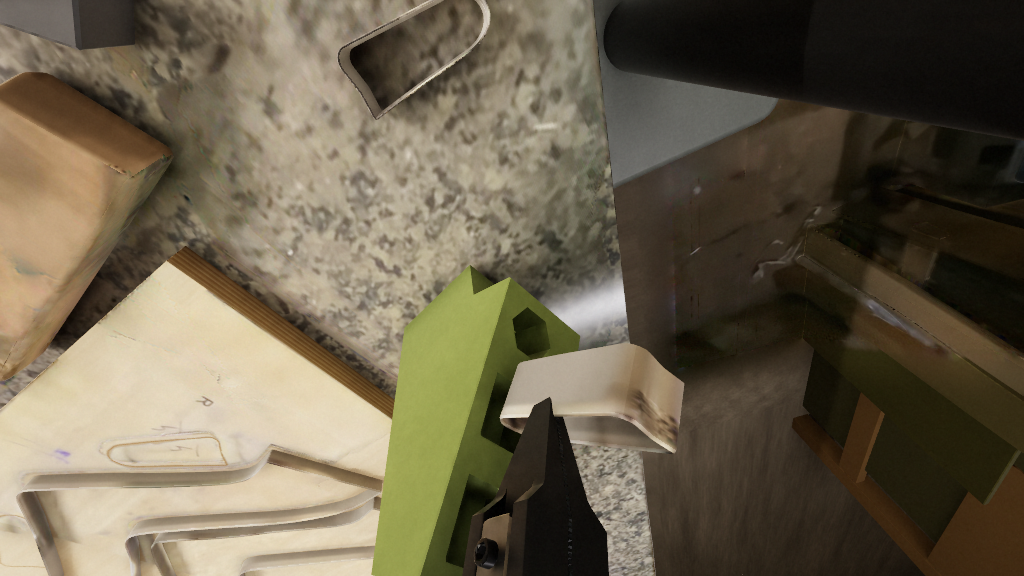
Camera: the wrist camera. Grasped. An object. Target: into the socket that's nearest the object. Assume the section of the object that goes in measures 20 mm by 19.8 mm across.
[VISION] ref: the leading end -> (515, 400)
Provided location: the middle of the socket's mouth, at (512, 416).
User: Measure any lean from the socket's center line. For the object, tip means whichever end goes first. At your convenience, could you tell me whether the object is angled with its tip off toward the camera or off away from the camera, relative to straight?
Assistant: Away

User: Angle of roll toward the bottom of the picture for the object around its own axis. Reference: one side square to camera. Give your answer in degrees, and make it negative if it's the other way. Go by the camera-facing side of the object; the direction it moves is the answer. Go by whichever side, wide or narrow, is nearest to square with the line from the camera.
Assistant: -25

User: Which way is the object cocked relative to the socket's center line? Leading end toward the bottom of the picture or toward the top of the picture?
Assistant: up
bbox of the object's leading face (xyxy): [497, 369, 533, 433]
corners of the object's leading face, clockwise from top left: (515, 369), (533, 381), (516, 433), (497, 422)
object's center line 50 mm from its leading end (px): (637, 398)
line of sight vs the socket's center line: 44°
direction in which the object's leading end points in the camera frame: [-0.64, 0.21, 0.74]
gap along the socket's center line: 0.003 m
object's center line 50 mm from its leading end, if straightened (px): (641, 374)
